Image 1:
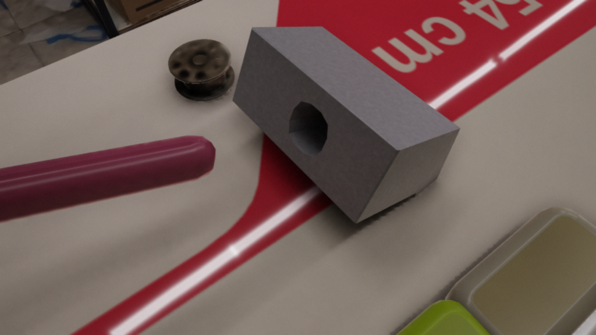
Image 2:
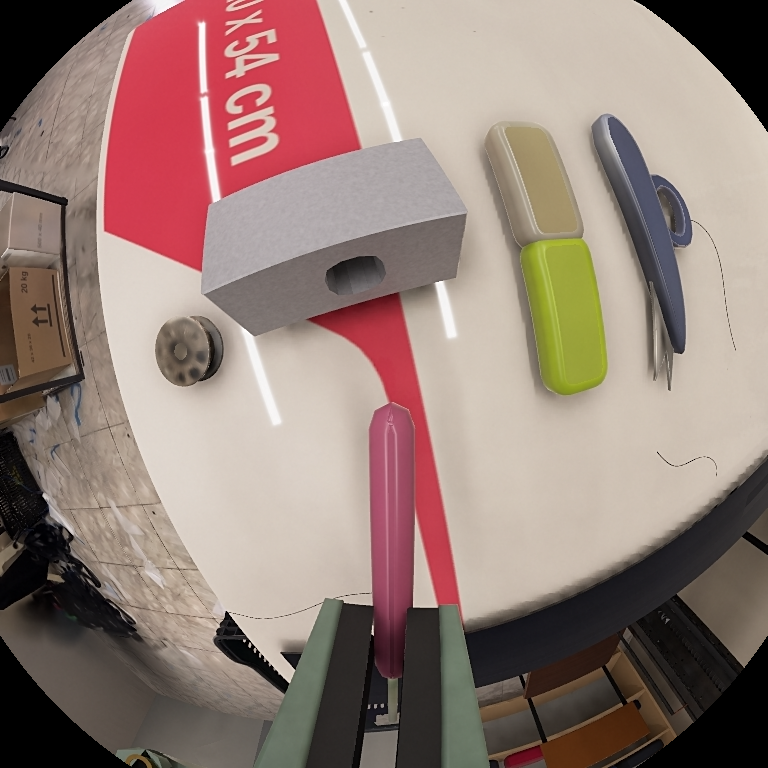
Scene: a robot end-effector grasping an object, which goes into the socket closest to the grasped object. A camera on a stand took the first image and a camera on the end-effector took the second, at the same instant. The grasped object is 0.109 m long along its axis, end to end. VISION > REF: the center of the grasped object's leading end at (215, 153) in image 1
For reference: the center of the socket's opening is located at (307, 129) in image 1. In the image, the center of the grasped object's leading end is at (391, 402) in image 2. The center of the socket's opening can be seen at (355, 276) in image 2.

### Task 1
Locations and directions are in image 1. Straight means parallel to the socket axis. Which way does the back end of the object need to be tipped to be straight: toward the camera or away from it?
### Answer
The back end needs to be tipped toward the camera.
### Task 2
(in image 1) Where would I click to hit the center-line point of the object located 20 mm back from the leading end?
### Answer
(130, 170)
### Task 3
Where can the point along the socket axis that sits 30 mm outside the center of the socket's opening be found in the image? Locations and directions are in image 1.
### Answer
(224, 149)
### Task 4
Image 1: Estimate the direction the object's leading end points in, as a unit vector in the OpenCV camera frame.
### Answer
[0.90, -0.21, 0.39]
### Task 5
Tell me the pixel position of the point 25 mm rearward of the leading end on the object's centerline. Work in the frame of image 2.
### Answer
(392, 513)
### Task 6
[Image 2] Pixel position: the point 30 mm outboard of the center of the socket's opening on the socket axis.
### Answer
(385, 388)
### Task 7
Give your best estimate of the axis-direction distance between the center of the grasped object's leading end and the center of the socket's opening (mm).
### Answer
33.2
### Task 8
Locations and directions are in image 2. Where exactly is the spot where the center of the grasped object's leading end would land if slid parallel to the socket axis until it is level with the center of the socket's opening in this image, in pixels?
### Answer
(357, 276)
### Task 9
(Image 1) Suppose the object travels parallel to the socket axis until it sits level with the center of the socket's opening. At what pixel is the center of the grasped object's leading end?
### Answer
(308, 130)
